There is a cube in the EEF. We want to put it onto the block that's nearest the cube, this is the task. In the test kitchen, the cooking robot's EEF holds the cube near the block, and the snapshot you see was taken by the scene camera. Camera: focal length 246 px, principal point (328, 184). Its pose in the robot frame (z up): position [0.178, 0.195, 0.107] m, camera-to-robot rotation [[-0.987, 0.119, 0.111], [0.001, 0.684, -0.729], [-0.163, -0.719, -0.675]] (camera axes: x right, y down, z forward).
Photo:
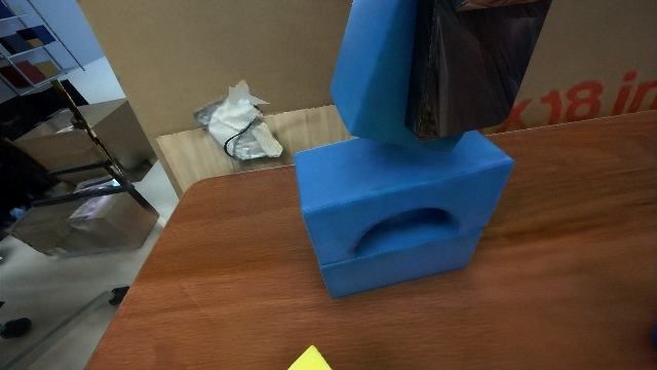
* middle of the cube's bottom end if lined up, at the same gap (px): (390, 125)
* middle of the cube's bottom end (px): (384, 120)

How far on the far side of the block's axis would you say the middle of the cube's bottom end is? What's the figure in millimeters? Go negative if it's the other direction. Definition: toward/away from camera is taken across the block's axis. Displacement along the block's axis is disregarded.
2.7

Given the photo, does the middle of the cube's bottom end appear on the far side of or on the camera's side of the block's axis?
far side

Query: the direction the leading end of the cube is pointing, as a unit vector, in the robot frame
[0.42, 0.10, -0.90]
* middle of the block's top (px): (390, 156)
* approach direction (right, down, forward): [0.16, 0.72, 0.68]

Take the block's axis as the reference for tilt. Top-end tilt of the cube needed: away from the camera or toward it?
The top end needs tilting 11° toward the camera.

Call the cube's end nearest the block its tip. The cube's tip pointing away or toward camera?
toward

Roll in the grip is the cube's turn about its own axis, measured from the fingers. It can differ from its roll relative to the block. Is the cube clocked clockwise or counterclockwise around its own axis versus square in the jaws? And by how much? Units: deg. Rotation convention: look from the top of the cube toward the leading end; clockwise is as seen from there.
1° clockwise
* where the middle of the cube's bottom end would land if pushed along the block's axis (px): (384, 151)
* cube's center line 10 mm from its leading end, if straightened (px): (384, 86)
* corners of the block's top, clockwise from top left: (292, 152), (457, 112), (518, 160), (299, 214)

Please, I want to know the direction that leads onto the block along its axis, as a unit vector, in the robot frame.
[0.00, 0.00, -1.00]
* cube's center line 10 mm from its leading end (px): (399, 86)

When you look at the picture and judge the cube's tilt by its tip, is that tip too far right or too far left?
The tip is too far left.

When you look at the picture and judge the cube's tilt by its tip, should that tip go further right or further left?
The tip should go further right.

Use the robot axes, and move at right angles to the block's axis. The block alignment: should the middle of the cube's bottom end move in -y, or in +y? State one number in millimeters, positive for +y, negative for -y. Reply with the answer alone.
2.9
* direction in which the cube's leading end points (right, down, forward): [-0.26, 0.77, 0.58]
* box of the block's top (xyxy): [292, 112, 518, 214]
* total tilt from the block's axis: 25°
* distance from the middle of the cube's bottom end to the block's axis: 3.2 mm
